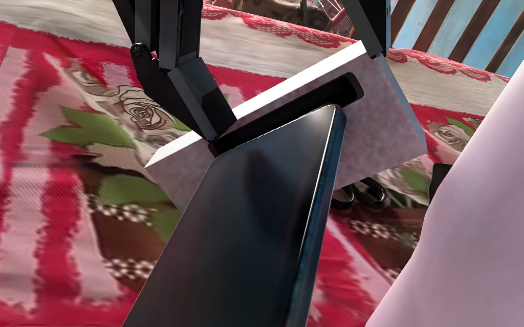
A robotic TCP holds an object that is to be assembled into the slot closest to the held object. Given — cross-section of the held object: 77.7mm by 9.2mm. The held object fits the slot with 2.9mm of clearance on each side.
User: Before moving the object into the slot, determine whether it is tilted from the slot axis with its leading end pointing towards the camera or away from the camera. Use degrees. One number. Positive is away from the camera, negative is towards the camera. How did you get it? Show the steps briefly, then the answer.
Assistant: If it were straight, the object would be seen about 30° from end-on
It's seen about 35° from end-on
Its tail end leans 35 - 30 = 5° away from the camera, so its leading end points towards the camera
Answer: -5
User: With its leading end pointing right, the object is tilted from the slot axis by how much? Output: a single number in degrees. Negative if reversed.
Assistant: 1
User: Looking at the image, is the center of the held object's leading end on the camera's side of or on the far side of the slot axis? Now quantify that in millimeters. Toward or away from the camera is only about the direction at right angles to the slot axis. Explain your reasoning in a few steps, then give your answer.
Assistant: Leading end at (276, 135), slot at (281, 122)
Gap along the axis ≈ 14.7 mm
Pushed straight in, it lands at (281, 122)
Its miss has a component of 0.5 px towards the camera
Scale that way ≈ 1.7 px/mm
Offset = 0.5 / 1.7 = 0.3 mm
Answer: 0.3 mm to the camera's side
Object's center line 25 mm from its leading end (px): (265, 164)
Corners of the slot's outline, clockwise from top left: (211, 143), (345, 74), (360, 99), (226, 164)
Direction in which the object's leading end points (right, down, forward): [0.24, -0.58, 0.78]
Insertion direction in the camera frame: [0.20, -0.51, 0.83]
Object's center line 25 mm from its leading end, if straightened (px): (267, 161)
